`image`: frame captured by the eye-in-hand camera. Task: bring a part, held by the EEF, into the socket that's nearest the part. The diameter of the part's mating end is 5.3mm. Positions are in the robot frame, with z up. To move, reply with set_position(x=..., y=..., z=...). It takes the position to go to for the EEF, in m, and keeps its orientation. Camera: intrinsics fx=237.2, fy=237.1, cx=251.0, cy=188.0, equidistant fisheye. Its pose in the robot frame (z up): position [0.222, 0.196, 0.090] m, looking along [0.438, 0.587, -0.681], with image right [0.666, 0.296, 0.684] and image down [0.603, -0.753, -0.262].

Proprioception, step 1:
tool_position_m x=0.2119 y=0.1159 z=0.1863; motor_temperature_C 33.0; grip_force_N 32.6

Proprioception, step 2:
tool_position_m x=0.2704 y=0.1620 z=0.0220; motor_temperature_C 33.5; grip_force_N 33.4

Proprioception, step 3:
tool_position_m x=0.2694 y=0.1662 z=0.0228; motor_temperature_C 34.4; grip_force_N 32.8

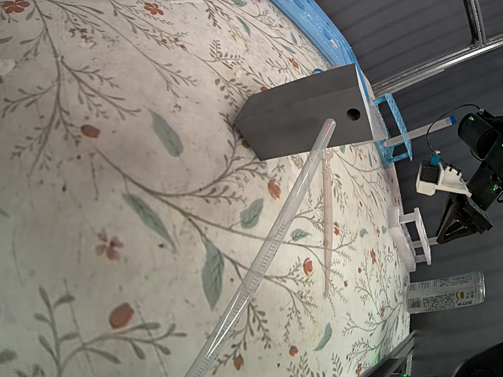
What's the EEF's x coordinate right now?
0.2694
